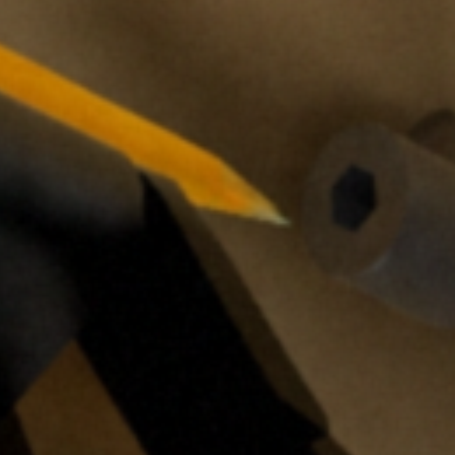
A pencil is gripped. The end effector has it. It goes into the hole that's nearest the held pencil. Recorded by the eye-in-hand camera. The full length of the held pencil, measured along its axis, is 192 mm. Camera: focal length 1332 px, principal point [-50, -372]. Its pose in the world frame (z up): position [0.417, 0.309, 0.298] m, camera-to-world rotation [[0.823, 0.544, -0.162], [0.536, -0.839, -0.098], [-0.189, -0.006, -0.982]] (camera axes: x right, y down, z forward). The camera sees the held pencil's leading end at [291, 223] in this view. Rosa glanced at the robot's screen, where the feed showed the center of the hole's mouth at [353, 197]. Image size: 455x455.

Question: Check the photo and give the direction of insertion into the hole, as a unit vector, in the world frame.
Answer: [0.91, 0.00, -0.41]
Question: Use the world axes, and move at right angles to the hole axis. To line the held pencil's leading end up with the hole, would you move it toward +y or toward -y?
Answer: +y
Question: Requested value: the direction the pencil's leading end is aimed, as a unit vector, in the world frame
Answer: [0.86, -0.05, -0.51]
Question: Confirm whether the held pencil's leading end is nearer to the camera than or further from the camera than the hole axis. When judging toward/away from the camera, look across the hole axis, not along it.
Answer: Further
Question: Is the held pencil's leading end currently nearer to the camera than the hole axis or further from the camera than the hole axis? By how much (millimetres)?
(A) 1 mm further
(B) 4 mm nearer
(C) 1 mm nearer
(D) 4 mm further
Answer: D
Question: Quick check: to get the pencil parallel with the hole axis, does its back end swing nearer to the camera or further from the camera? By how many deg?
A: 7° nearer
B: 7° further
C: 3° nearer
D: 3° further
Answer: B
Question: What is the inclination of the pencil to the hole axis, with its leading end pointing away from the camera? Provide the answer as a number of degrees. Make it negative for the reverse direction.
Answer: +7
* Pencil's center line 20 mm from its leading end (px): [193, 174]
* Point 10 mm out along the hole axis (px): [300, 170]
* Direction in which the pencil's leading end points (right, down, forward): [0.78, 0.51, 0.37]
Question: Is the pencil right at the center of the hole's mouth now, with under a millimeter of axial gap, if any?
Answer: No
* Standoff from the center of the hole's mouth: 5 mm
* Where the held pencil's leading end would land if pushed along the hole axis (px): [316, 236]
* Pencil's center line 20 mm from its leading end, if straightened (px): [184, 169]
